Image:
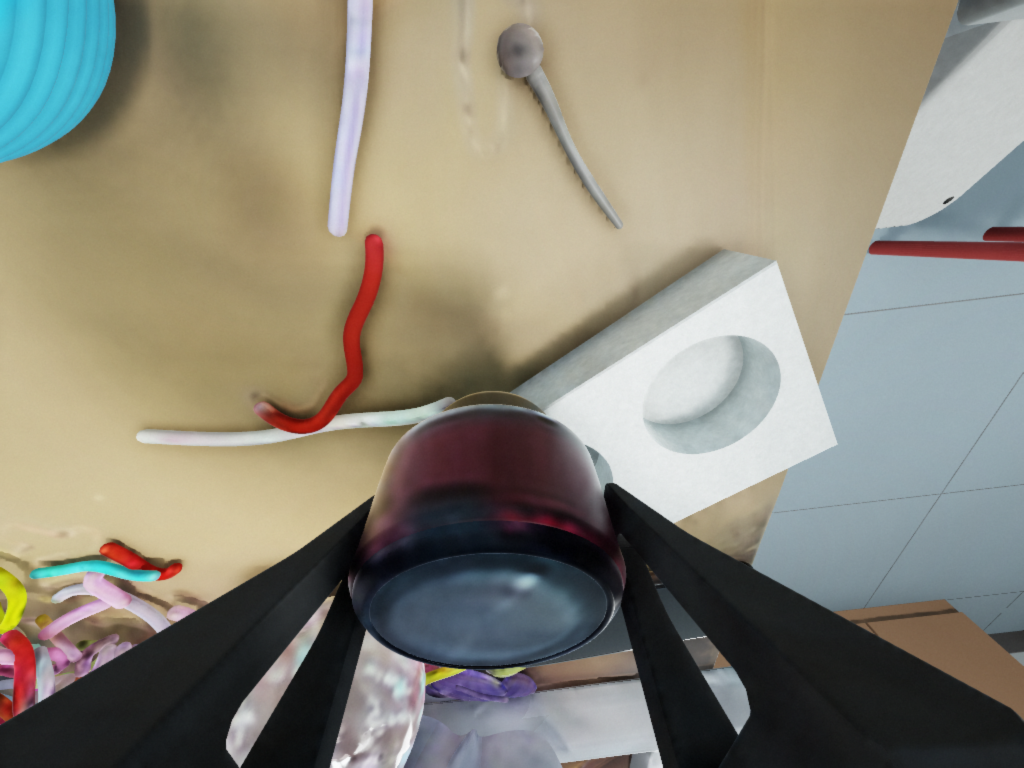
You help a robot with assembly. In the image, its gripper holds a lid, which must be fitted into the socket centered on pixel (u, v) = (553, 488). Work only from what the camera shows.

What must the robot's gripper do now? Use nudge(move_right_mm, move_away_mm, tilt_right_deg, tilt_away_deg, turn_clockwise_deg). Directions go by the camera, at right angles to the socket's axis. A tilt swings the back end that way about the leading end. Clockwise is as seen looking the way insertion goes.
nudge(22.3, 35.4, 1, -4, 0)
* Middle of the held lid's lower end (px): (493, 437)
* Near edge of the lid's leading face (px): (485, 388)
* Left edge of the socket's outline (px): (492, 495)
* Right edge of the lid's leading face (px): (552, 430)
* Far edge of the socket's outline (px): (556, 529)
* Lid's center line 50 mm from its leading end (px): (493, 559)
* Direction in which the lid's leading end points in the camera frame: [-0.04, -0.54, 0.84]
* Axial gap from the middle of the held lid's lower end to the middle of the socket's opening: 3.8 mm
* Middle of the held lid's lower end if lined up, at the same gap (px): (554, 494)
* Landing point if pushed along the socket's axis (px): (493, 431)
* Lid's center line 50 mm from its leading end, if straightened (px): (494, 550)
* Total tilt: 4°
